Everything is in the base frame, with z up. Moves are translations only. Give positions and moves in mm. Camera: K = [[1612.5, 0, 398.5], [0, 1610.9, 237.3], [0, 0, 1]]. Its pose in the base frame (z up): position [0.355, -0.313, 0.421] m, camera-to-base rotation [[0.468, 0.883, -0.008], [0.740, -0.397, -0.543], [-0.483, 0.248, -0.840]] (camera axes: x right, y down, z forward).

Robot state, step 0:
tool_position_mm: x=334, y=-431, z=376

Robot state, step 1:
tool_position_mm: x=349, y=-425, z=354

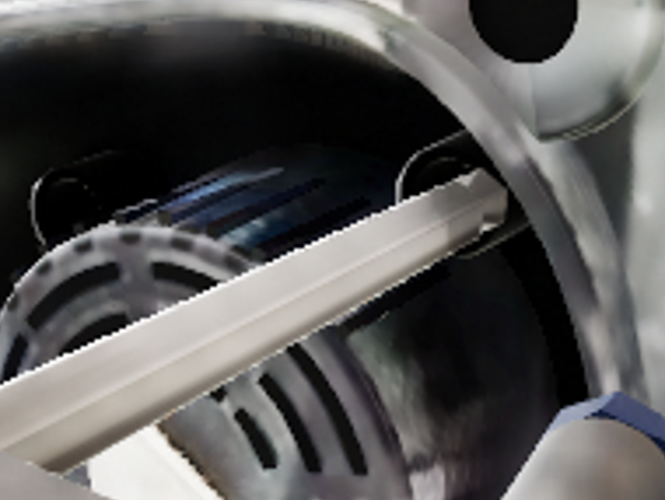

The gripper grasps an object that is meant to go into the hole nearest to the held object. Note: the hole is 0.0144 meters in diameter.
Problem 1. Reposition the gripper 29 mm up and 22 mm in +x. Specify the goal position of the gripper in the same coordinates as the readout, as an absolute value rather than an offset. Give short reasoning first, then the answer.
Now at x=349, y=-425, z=354
Move by x=22, y=0, z=29
x: 349 + 22 = 371
y: -425 + 0 = -425
z: 354 + 29 = 383
Final answer: x=371, y=-425, z=383

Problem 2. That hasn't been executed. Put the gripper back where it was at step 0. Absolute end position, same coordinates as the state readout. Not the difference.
x=334, y=-431, z=376

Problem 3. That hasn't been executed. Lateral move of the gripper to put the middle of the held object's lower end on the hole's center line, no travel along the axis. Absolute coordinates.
x=347, y=-433, z=354
